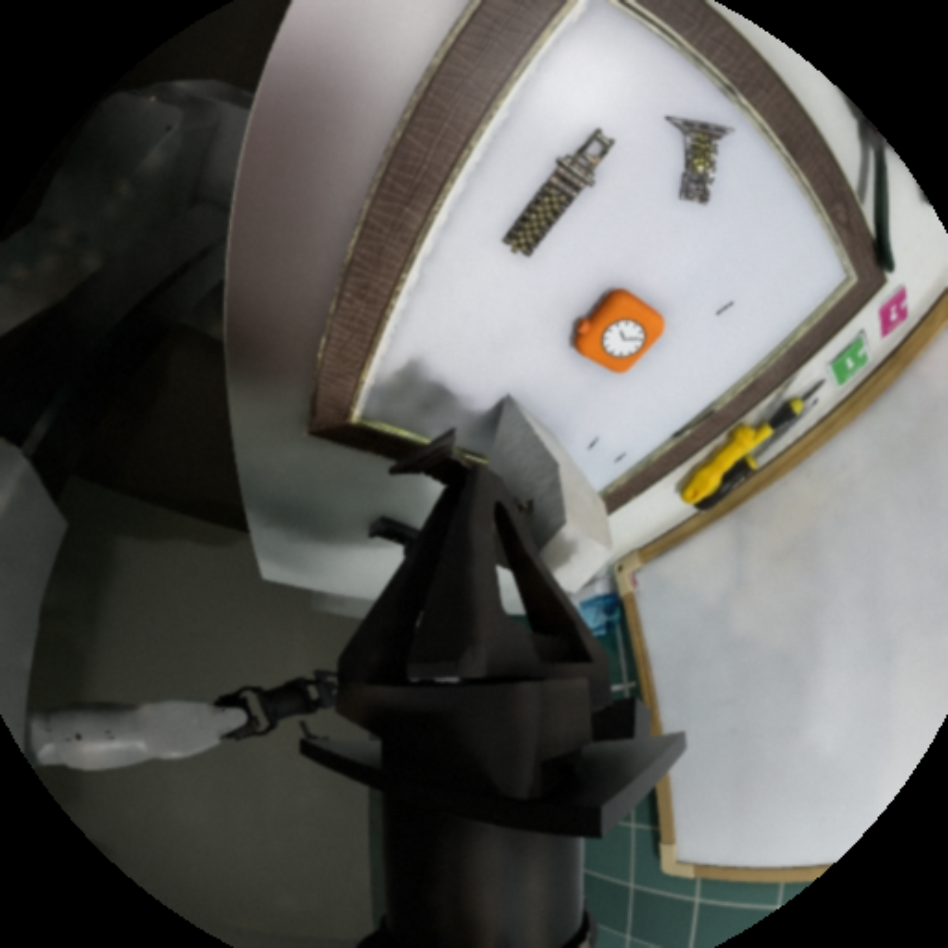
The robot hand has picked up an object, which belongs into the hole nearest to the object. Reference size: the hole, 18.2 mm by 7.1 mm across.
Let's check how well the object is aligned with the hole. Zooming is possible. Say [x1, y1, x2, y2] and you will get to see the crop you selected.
[410, 390, 600, 580]
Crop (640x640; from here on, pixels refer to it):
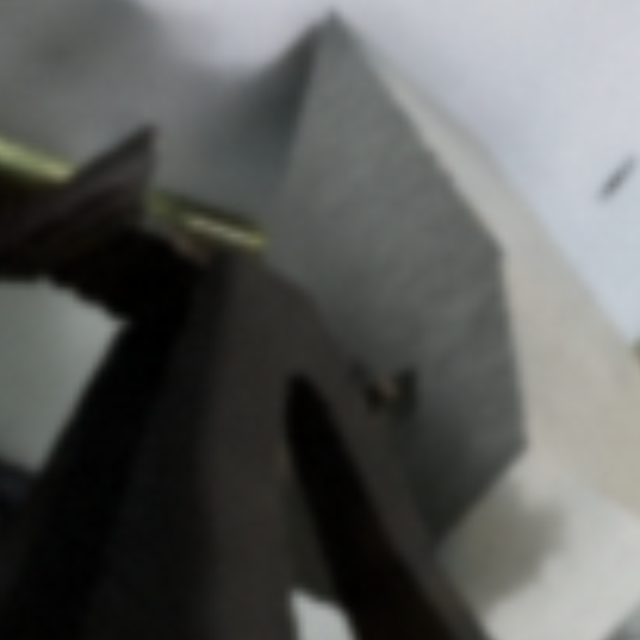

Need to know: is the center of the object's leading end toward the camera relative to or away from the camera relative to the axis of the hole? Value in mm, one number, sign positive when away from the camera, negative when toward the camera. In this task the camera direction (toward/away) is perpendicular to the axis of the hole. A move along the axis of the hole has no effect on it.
-3.2

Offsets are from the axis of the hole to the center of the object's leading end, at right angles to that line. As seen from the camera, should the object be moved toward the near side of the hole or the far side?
far

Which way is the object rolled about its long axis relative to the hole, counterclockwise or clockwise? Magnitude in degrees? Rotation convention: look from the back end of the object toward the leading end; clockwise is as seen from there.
Clockwise, 1°

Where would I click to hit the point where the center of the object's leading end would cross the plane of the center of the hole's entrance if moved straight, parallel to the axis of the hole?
(376, 422)

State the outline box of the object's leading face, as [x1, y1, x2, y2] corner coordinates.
[323, 388, 400, 430]

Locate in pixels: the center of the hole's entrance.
(360, 415)

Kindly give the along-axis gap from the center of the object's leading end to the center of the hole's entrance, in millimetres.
3.2 mm

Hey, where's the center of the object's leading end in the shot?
(361, 413)
